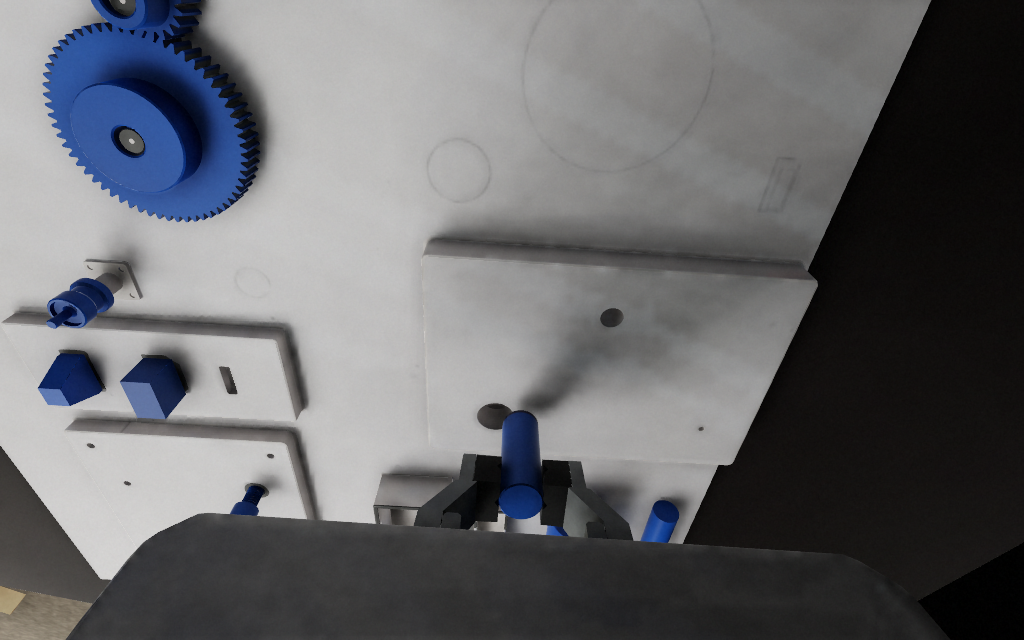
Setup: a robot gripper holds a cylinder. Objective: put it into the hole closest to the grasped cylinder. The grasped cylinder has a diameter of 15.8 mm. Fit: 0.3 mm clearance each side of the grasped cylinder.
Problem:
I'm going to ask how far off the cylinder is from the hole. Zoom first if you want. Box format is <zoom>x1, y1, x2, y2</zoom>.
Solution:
<zoom>410, 350, 620, 560</zoom>
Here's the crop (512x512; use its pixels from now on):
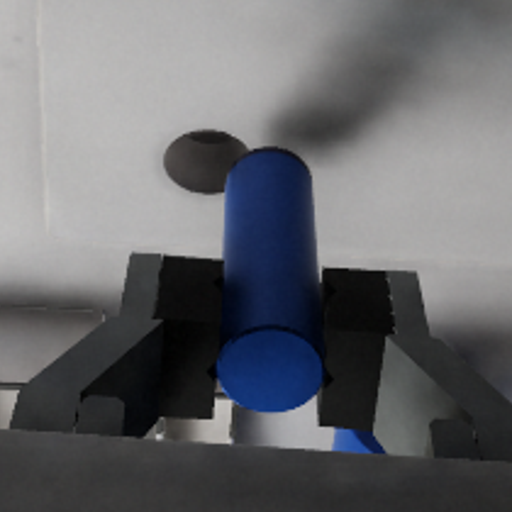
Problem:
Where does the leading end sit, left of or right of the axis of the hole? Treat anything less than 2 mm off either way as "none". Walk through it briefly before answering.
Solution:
Leading end at (269, 183), hole at (208, 163)
Gap along the axis ≈ 8.4 mm
Pushed straight in, it lands at (269, 149)
Its miss has a component of 60.2 px right
Scale that way ≈ 5.31 px/mm
Offset = 60.2 / 5.31 = 11.3 mm
So: Right
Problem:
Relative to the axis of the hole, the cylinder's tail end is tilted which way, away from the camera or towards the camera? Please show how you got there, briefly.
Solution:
If it were straight, the cylinder would be seen about 46° from end-on
It's seen about 33° from end-on
Its tail end leans 46 - 33 = 13° towards the camera, so its leading end points away from the camera
So: Towards
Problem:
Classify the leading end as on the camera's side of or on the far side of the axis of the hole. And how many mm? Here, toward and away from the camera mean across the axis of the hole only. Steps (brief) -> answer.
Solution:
Leading end at (269, 183), hole at (208, 163)
Gap along the axis ≈ 8.4 mm
Pushed straight in, it lands at (269, 149)
Its miss has a component of 14.9 px towards the camera
Scale that way ≈ 3.82 px/mm
Offset = 14.9 / 3.82 = 3.9 mm
So: Camera's side, 3.9 mm
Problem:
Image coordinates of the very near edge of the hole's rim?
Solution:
(208, 130)
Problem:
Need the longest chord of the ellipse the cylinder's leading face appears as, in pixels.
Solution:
87 px
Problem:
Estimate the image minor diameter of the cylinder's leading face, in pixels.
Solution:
74 px
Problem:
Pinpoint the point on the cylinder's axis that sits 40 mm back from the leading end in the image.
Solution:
(270, 329)
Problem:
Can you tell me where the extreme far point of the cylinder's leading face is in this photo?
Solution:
(267, 219)
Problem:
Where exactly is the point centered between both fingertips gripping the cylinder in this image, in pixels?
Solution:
(269, 291)
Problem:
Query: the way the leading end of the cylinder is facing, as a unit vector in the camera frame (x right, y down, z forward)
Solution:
[0.01, -0.35, 0.94]
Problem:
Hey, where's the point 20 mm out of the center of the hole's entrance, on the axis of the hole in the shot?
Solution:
(203, 245)
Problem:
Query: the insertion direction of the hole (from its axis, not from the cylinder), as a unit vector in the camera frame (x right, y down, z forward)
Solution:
[0.01, -0.56, 0.83]
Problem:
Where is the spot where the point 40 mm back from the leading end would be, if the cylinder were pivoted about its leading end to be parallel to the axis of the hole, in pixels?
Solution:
(269, 374)
